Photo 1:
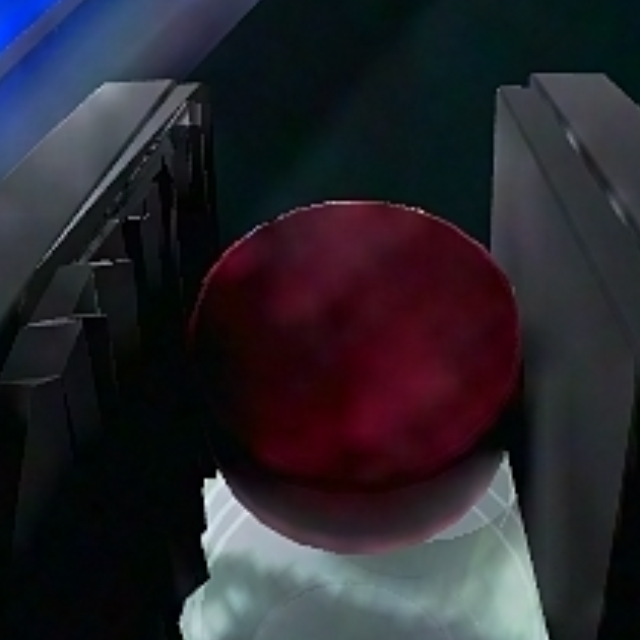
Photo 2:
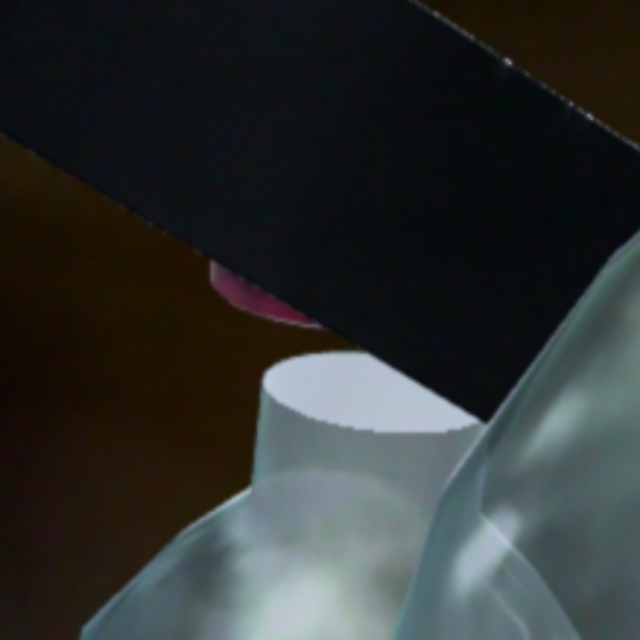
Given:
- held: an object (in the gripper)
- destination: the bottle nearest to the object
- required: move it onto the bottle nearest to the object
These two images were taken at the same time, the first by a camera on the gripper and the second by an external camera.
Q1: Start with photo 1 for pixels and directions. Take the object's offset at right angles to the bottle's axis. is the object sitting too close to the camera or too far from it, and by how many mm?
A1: too close to the camera, 3 mm
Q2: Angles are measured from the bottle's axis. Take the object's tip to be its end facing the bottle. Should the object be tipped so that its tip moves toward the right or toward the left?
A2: Its tip should move toward the left.
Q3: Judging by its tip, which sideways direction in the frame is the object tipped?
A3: Right
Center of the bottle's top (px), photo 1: (418, 428)
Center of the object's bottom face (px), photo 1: (358, 416)
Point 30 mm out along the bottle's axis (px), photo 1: (466, 230)
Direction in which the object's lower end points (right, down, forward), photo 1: [-0.05, 0.57, 0.82]
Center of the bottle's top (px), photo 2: (378, 391)
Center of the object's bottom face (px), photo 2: (341, 300)
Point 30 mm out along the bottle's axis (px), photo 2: (414, 86)
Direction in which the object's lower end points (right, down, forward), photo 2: [-0.10, 0.97, 0.22]
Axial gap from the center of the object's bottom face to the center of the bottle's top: 7 mm
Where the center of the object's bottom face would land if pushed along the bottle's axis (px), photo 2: (333, 370)
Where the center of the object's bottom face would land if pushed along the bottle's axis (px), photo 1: (354, 450)
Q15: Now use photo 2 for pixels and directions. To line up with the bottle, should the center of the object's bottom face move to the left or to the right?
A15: Right
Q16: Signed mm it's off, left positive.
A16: 4 mm
